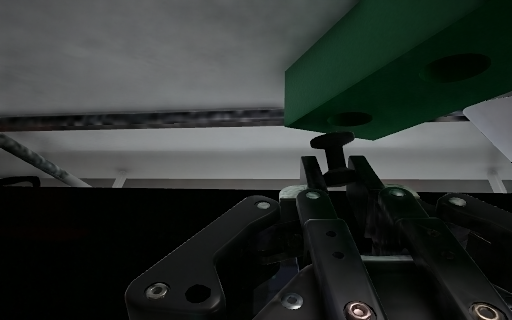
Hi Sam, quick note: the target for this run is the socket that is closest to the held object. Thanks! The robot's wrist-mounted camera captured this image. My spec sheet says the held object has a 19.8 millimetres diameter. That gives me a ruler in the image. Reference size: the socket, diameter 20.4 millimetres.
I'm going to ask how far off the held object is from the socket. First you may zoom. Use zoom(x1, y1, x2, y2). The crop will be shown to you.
zoom(260, 90, 400, 230)
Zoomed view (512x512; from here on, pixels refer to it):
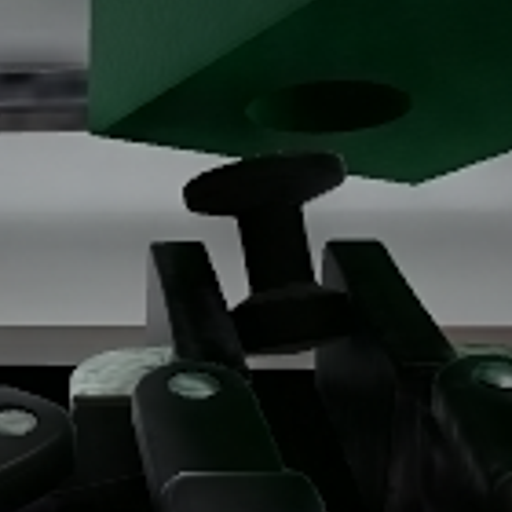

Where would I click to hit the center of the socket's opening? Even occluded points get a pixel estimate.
[328, 108]

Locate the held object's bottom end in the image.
[261, 171]

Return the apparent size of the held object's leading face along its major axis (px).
164

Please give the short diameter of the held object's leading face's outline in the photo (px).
32

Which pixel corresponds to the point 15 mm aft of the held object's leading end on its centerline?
[283, 289]

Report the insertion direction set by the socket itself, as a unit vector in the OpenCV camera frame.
[0.03, -0.98, 0.22]

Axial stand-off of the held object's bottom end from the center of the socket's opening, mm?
9.3 mm

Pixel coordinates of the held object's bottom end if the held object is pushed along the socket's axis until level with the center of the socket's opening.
[260, 99]

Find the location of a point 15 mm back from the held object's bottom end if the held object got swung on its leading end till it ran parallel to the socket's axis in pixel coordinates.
[263, 290]

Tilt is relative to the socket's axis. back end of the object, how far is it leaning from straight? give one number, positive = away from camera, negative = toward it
+5°

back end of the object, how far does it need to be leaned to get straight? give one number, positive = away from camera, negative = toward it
-5°

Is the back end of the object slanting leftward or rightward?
It slants rightward.

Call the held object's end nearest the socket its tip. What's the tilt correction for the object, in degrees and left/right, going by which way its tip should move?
9° right

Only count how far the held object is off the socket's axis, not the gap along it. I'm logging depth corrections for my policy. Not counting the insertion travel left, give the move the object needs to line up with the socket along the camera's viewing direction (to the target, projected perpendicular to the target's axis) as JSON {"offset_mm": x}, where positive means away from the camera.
{"offset_mm": 4.8}
